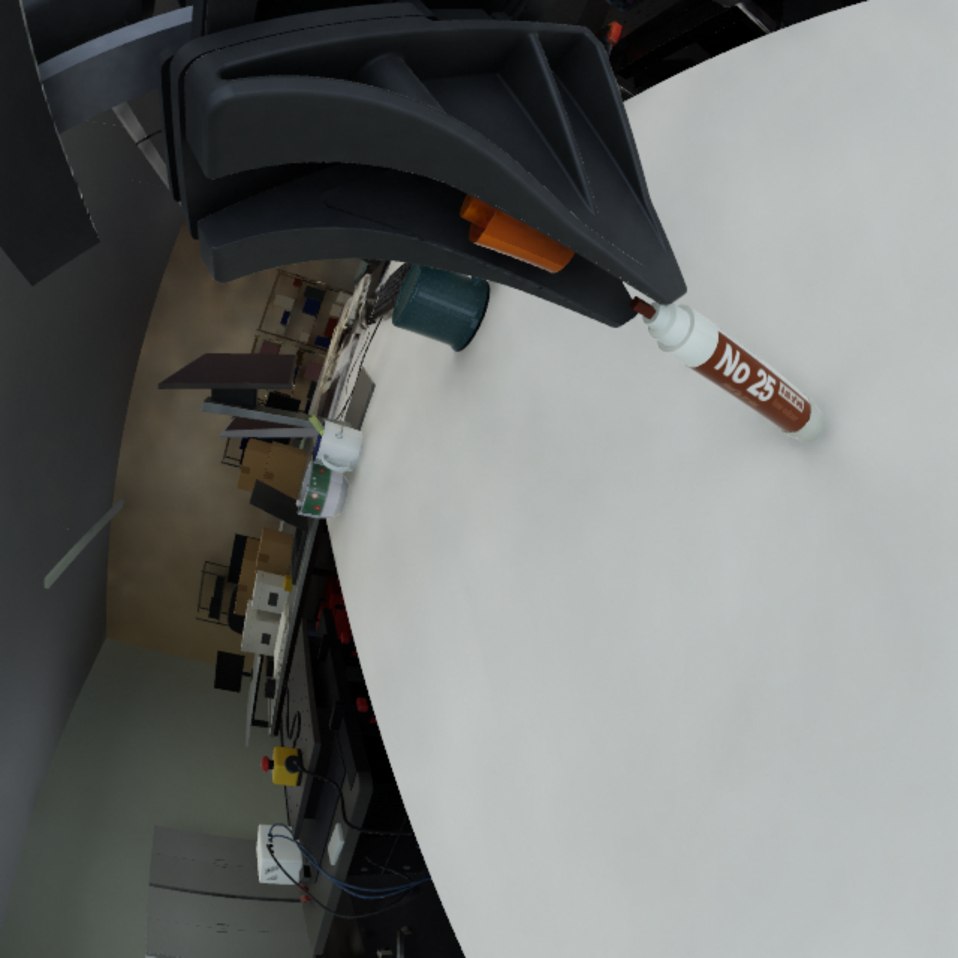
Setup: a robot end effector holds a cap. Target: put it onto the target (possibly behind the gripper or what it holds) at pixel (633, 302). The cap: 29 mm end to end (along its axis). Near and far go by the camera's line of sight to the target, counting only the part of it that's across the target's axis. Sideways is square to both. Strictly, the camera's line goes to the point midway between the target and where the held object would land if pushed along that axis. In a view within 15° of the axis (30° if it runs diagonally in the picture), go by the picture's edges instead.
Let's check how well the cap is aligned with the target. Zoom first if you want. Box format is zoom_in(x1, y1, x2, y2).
zoom_in(450, 110, 690, 350)
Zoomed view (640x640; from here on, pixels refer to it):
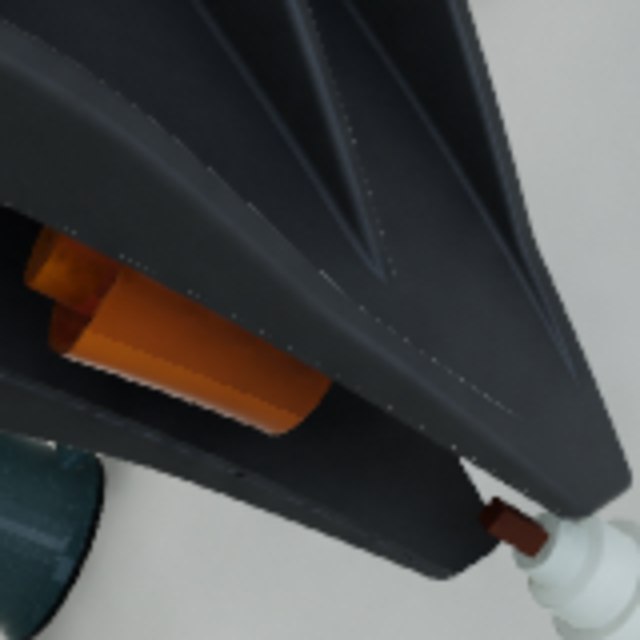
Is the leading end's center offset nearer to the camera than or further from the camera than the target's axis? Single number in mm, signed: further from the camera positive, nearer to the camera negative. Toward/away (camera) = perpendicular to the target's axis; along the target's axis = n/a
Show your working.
Leading end at (304, 368), target at (490, 512)
Gap along the axis ≈ 28.3 mm
Pushed straight on, it lands at (510, 488)
Its miss has a component of 5.5 px nearer to the camera
Scale that way ≈ 5.12 px/mm
Offset = 5.5 / 5.12 = 1.1 mm
So: -1.1
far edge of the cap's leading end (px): (277, 355)
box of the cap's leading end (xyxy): [260, 303, 351, 435]
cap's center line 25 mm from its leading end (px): (81, 257)
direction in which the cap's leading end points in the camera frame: [0.88, 0.24, 0.42]
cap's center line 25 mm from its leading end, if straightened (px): (81, 257)
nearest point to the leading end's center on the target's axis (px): (283, 397)
